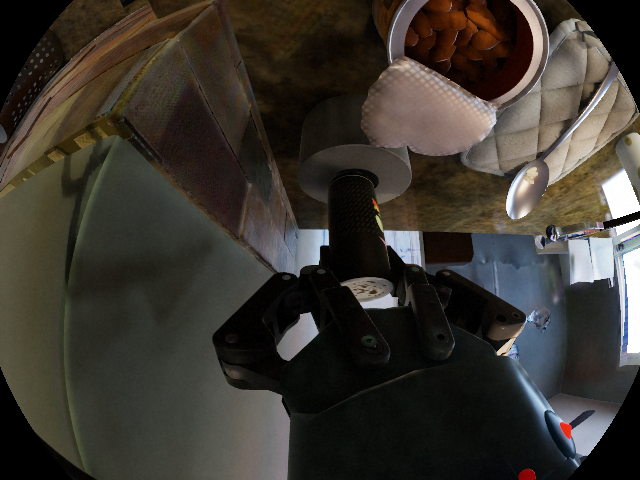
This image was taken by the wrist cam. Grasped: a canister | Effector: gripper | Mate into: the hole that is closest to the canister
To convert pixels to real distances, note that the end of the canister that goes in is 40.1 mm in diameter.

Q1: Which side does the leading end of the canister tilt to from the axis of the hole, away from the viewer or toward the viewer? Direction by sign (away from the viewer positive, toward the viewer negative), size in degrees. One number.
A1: 16
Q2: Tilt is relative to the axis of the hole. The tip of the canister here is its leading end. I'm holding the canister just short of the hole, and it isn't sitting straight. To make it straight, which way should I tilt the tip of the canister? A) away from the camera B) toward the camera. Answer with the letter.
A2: B
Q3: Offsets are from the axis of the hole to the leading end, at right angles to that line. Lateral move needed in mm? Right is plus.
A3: 3.7 mm
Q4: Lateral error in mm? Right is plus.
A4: -3.7 mm
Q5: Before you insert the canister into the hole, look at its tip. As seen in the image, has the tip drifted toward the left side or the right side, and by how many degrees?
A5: The left side, 5 degrees
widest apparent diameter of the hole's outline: 49 px
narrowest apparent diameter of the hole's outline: 26 px
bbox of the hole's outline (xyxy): [330, 168, 378, 194]
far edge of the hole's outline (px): (354, 194)
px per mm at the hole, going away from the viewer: 0.6
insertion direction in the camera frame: [0.04, -0.95, 0.31]
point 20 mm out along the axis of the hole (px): (355, 203)
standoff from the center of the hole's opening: 6.6 mm
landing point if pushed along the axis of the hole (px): (350, 182)
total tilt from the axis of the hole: 17°
